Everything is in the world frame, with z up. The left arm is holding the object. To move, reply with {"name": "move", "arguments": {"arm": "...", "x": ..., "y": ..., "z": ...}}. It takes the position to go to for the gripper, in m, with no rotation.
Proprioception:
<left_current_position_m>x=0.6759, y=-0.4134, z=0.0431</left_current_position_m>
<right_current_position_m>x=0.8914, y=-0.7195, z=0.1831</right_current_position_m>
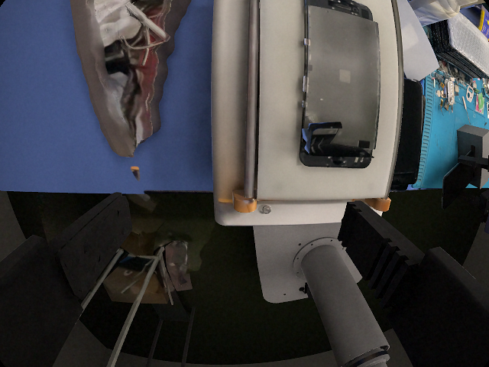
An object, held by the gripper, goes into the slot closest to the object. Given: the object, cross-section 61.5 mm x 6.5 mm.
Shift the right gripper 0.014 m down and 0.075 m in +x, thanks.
{"name": "move", "arguments": {"arm": "right", "x": 0.9664, "y": -0.7195, "z": 0.1691}}
